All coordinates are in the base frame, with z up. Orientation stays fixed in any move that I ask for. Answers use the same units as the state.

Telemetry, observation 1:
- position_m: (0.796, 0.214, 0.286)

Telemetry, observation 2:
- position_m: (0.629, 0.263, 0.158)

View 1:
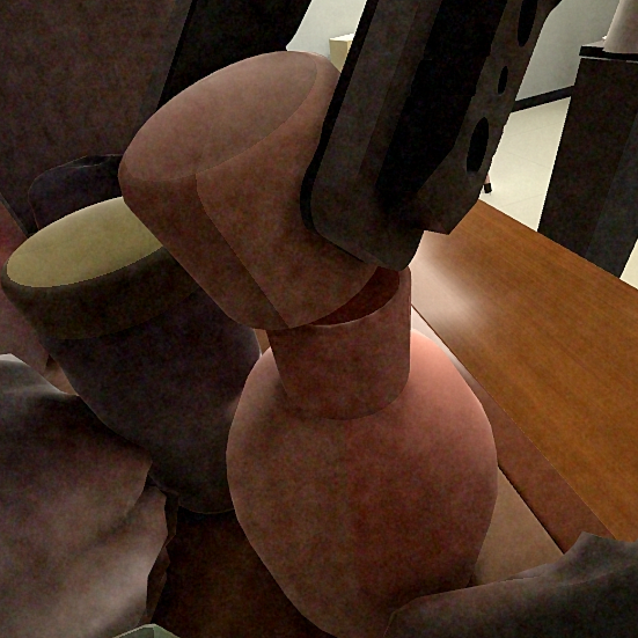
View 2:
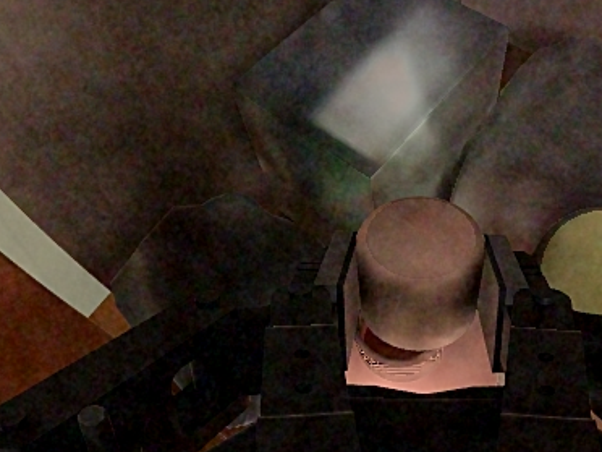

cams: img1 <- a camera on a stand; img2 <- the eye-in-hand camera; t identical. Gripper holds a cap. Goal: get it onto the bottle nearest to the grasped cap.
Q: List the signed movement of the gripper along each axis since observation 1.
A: (-0.167, 0.049, -0.128)
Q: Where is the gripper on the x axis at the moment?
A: 0.629
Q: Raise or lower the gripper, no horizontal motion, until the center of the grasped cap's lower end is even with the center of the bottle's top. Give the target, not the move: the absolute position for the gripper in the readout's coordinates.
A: (0.629, 0.263, 0.152)
